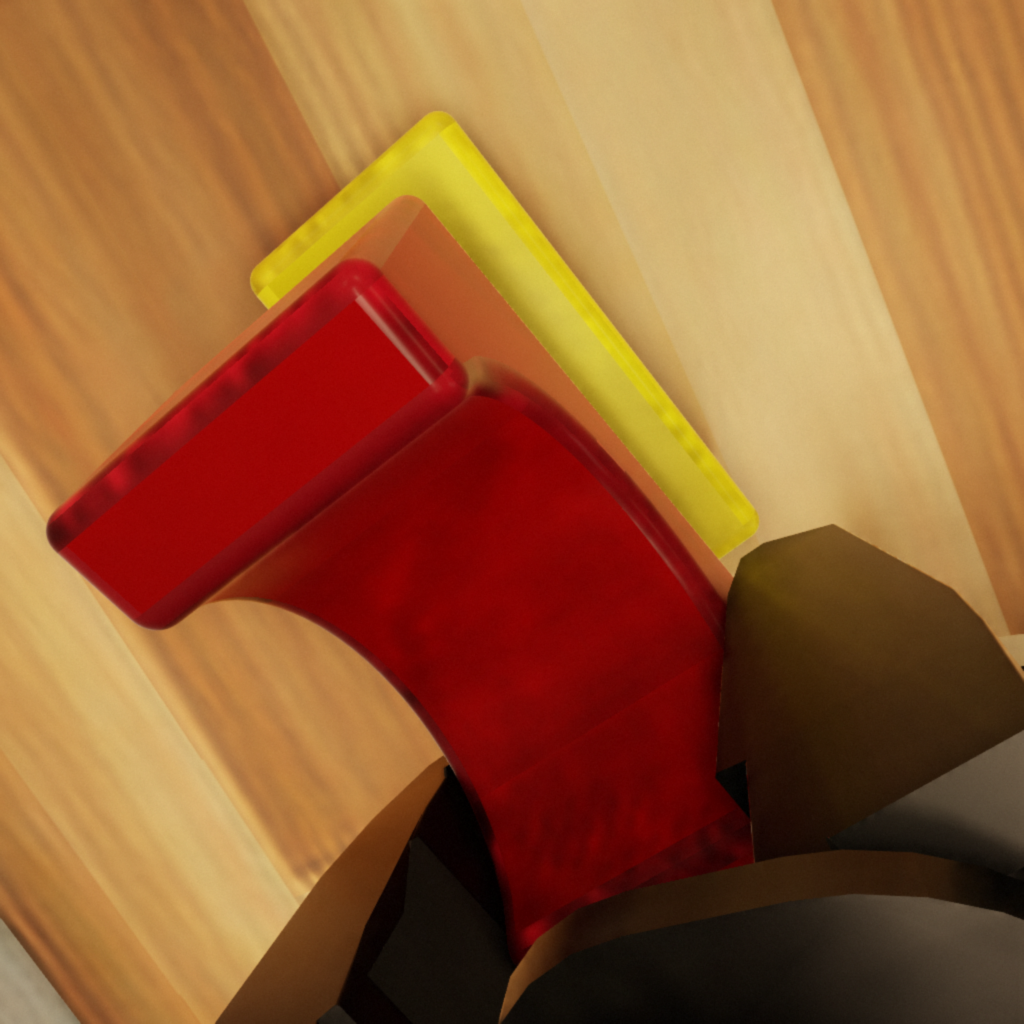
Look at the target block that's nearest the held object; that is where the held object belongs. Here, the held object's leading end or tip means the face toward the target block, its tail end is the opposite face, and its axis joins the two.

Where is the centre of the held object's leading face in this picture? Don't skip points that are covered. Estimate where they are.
[503, 533]
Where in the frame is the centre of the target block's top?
[512, 409]
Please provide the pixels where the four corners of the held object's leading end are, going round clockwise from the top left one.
[171, 395], [412, 182], [805, 659], [572, 800]
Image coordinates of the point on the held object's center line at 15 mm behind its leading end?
[495, 614]
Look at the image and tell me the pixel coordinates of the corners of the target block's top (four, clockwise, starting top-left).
[239, 279], [438, 103], [767, 530], [575, 668]
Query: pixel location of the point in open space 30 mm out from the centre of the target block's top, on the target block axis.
[509, 482]
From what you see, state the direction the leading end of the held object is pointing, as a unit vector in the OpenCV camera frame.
[0.04, -0.42, 0.90]
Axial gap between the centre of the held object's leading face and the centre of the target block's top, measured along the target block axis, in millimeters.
Hard to tell when looking along the axis: roughly 12 to 25 mm. A look from the side would help.
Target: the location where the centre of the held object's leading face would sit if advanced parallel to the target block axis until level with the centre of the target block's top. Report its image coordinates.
[506, 477]
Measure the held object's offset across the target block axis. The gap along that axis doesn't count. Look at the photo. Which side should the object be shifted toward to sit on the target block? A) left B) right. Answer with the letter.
B
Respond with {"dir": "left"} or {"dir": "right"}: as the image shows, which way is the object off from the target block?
{"dir": "left"}
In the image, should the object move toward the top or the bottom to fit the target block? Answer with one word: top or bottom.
top
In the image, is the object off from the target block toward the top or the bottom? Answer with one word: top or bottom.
bottom
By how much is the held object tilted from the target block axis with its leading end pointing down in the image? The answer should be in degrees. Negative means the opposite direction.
-8
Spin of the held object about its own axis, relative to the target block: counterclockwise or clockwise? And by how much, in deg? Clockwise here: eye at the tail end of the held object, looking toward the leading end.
0 deg
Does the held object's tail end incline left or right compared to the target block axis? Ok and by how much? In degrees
2 deg left
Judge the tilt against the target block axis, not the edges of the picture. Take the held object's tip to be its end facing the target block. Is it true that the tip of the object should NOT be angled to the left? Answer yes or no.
no
